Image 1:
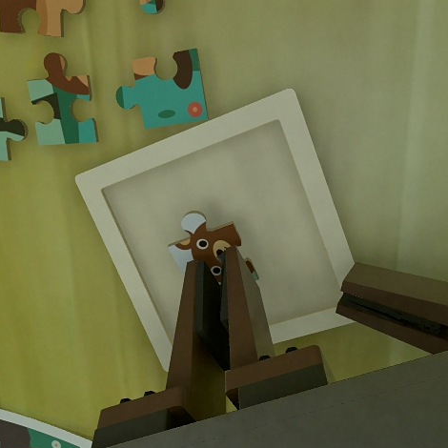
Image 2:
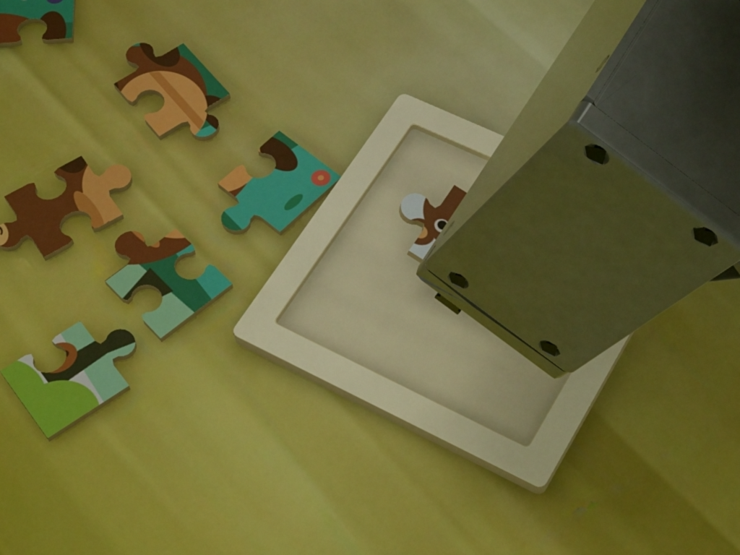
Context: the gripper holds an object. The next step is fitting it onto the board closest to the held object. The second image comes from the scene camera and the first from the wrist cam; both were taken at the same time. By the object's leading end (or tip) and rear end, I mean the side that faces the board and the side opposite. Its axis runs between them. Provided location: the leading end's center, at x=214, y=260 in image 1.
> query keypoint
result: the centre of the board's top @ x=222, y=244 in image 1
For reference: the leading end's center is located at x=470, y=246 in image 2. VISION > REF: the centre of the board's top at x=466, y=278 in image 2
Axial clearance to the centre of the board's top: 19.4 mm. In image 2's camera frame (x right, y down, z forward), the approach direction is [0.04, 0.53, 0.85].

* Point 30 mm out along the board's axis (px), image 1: x=207, y=267
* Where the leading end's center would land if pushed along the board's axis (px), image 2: x=468, y=279
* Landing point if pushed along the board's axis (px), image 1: x=223, y=246
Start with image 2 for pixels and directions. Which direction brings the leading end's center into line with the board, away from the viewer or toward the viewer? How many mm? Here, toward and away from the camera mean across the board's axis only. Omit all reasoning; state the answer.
0.4 mm away
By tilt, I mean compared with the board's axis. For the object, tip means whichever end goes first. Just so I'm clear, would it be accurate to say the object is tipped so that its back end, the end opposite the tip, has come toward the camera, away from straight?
Yes
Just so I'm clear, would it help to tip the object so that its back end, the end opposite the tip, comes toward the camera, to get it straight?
No
